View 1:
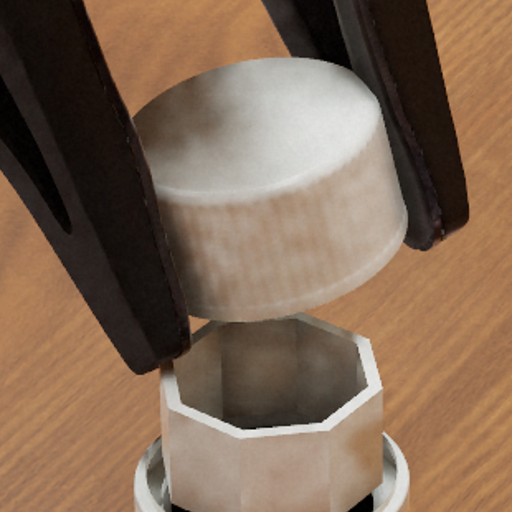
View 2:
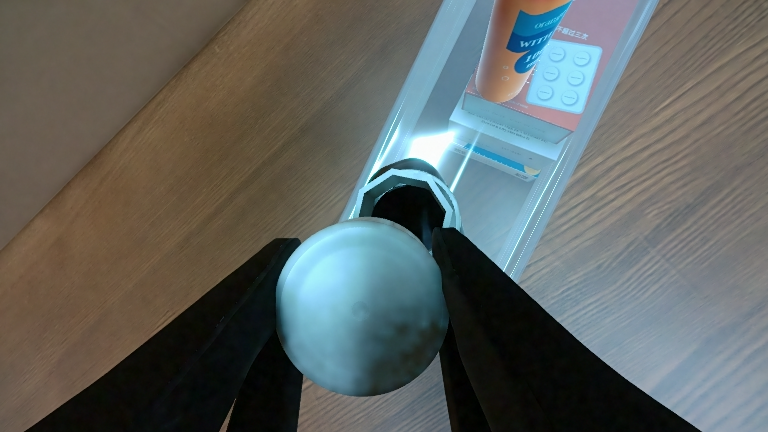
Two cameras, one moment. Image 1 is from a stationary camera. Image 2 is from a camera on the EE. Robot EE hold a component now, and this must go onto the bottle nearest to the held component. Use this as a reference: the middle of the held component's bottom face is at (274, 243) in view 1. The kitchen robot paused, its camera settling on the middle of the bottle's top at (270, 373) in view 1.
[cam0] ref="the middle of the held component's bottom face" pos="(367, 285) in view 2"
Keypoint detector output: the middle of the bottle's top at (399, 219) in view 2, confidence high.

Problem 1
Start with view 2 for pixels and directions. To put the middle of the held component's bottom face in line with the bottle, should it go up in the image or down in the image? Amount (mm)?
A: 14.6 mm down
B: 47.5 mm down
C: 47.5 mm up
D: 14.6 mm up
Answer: D
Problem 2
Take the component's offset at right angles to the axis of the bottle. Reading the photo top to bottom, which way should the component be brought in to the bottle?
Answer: Toward the top
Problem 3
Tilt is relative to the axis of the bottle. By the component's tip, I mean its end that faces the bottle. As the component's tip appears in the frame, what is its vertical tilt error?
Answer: Tip tilted up
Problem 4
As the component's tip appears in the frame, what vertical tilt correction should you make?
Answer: Tip tilted down
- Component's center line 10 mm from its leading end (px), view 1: (256, 167)
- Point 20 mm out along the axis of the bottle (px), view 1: (267, 214)
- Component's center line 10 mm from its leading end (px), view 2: (363, 300)
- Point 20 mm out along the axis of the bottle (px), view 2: (383, 214)
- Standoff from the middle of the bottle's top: 6.2 mm
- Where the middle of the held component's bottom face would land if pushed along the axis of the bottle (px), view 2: (374, 281)
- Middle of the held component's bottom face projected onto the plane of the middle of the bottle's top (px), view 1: (275, 291)
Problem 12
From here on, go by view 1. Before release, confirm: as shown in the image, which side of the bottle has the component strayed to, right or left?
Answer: Right
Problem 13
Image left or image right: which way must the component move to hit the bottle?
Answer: Image left
